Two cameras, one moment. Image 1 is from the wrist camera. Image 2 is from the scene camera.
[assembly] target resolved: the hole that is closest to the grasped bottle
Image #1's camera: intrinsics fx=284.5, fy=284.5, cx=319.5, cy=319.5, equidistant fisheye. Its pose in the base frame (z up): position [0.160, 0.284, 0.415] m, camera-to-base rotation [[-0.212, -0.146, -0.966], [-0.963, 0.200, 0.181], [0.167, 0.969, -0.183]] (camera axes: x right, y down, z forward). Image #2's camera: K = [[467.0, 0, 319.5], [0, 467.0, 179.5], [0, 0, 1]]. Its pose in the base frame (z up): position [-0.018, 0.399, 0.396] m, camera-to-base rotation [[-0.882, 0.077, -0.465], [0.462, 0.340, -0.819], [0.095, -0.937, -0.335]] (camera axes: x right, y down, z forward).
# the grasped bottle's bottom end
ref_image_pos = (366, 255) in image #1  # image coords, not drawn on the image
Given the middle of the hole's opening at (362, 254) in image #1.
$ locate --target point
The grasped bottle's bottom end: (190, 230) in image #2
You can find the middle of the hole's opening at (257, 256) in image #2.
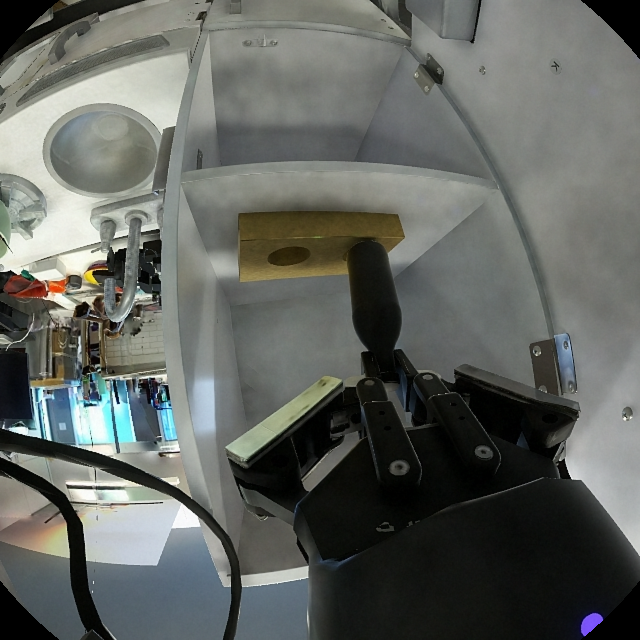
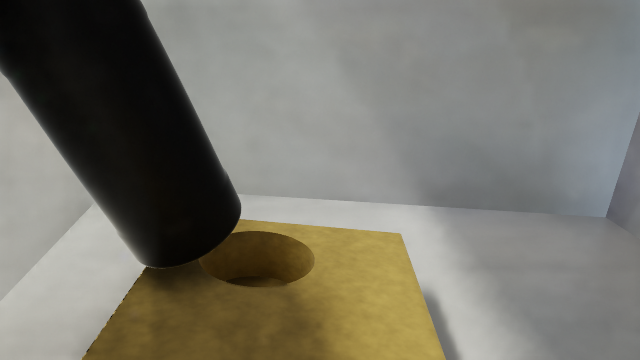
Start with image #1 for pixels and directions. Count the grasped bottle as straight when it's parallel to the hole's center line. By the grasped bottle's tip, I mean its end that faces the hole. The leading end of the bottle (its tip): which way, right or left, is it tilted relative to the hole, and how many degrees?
Right, 2°
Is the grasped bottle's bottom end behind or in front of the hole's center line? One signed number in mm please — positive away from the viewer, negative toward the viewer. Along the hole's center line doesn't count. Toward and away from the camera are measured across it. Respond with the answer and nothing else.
-20
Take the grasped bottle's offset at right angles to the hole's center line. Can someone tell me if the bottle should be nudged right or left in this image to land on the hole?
It should be nudged left.
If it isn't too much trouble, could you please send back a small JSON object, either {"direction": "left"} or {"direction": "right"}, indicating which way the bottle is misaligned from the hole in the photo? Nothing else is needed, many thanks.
{"direction": "right"}
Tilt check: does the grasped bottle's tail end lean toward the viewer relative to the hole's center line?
yes
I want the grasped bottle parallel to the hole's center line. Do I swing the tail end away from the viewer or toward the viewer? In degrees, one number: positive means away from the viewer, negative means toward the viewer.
27
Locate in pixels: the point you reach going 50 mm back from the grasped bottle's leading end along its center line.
(375, 306)
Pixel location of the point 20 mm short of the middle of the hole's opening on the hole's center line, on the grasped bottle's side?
(367, 275)
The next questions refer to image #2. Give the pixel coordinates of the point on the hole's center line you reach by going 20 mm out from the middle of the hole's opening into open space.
(261, 195)
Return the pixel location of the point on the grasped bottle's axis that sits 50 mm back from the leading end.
(93, 69)
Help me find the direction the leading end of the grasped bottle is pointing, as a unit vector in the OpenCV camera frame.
[0.29, 0.79, 0.55]
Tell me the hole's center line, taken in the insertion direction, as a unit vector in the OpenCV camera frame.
[-0.10, 0.94, 0.33]
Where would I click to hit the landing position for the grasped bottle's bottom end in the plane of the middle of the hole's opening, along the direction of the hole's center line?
(190, 261)
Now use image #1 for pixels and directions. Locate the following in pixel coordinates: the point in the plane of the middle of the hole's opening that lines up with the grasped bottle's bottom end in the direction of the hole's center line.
(363, 244)
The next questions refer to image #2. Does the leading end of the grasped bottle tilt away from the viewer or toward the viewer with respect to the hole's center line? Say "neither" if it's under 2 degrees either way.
away
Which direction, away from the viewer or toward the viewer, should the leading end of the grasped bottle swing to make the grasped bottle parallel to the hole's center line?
toward
